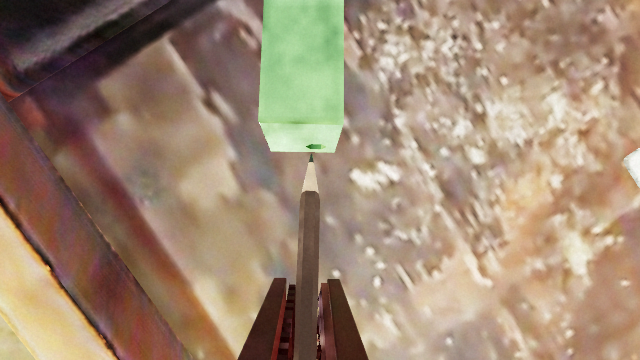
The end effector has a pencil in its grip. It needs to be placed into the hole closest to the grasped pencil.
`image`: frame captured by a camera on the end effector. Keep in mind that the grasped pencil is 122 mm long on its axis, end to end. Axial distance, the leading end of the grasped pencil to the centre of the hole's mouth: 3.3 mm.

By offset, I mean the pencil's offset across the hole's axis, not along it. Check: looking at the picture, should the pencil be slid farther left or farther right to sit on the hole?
Farther right
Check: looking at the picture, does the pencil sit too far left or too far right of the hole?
Too far left
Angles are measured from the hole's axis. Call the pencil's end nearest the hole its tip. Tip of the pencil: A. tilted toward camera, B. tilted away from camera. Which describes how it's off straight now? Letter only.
B
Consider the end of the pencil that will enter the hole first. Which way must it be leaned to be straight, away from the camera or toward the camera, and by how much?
Toward the camera, 13°
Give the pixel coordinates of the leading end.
x=311, y=153
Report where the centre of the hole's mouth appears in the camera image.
x=316, y=146
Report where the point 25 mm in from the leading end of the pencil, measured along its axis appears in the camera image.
x=309, y=217
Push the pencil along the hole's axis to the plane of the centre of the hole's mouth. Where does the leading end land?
x=311, y=145
